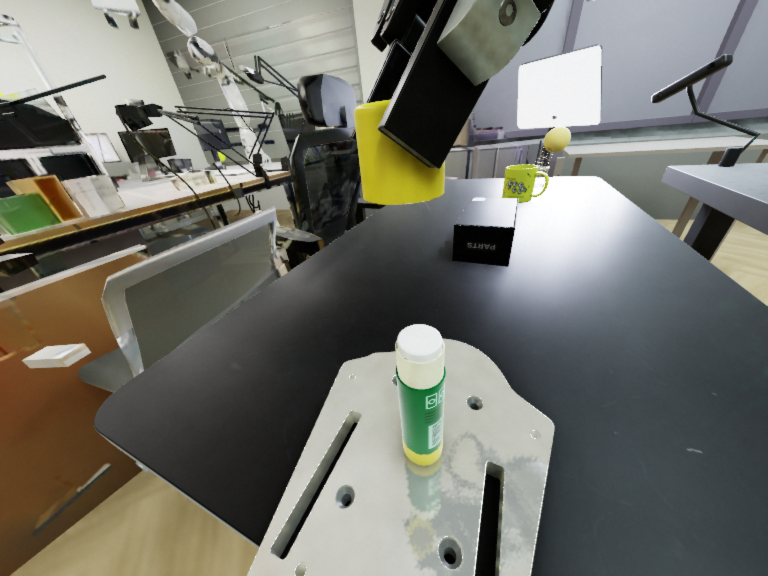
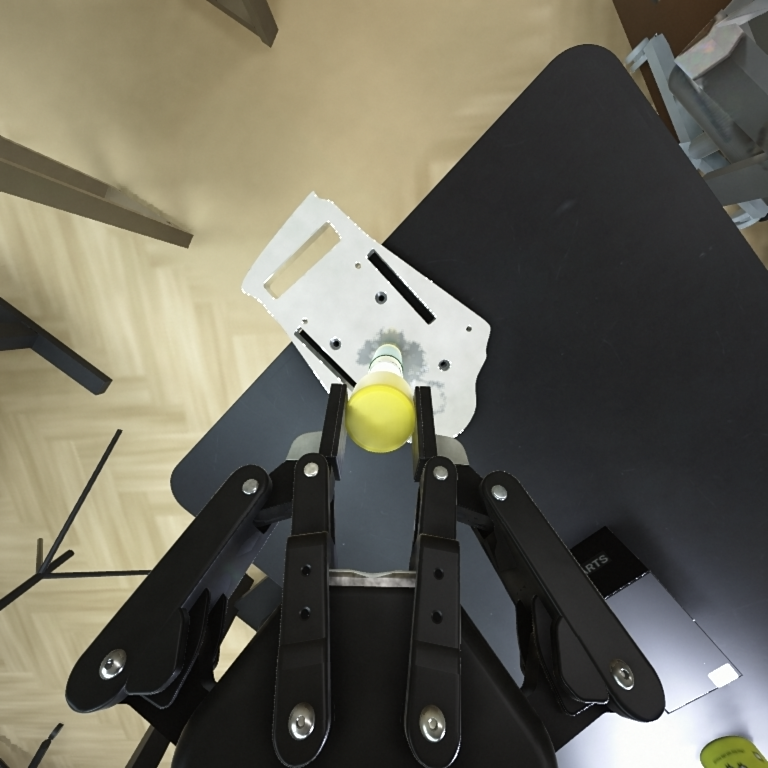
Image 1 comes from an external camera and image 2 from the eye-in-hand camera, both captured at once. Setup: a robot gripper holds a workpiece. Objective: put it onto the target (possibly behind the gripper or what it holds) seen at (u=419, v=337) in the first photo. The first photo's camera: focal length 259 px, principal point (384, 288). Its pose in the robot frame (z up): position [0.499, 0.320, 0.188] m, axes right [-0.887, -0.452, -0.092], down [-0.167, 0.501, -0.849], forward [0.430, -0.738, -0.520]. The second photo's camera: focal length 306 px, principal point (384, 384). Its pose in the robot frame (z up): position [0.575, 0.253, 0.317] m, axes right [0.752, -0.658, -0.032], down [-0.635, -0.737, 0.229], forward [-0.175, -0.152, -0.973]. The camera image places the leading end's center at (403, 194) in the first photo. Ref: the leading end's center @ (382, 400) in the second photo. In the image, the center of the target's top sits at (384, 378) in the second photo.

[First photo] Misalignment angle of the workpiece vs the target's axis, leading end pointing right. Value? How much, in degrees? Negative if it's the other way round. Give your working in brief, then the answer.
Leading end at (403, 194)
10 mm back along its center line: (402, 166)
If it were straight, that would be at (401, 166)
The difference has a component of 0.2 px right
At about 2.71 px/mm, that's 0.2 / 2.71 = 0.1 mm
Its back end leans asin(0.1 / 10) = 1° that way, so its leading end points left
=> -1
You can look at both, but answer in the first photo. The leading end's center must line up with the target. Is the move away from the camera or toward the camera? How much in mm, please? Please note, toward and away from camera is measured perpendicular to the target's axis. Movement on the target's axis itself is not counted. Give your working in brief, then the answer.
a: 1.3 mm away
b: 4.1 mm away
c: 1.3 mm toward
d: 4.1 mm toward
The first photo: leading end at (403, 194), target at (419, 337)
The second photo: leading end at (382, 400), target at (384, 378)
Let g be the gap along the axis, d the offset away from the first photo's camera, and s the offset to the right in the first photo
s ≈ -4.8 mm
In the first photo it looks 55.0 mm out along the axis: 0.74 g + 0.68 d + 0.02 s = 55.0
In the second photo it looks 0.3 mm across the axis (right is positive): 0.95 d - 0.32 s = 0.3
Solving: g = 75.6 mm, d = -1.3 mm
=> a
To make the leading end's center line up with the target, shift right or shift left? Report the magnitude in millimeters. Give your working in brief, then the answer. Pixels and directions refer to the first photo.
Leading end at (403, 194), target at (419, 337)
Gap along the axis ≈ 76.1 mm
Pushed straight on, it lands at (410, 339)
Its miss has a component of 8.9 px left
Scale that way ≈ 1.85 px/mm
Offset = 8.9 / 1.85 = 4.8 mm
=> right, 4.8 mm
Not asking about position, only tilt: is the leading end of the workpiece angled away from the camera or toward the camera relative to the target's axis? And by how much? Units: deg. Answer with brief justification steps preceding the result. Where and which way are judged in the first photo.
If it were straight, the workpiece would be seen about 78° from end-on
It's seen about 78° from end-on
Its back end leans 78 - 78 = 0°
=> 0 degrees
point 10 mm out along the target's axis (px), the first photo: (419, 323)
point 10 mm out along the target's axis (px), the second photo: (384, 381)
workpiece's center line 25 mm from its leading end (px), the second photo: (380, 416)
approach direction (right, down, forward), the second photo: [0.03, -0.23, 0.97]
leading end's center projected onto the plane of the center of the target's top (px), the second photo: (386, 371)
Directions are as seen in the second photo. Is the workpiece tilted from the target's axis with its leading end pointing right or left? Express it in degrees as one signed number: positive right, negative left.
0
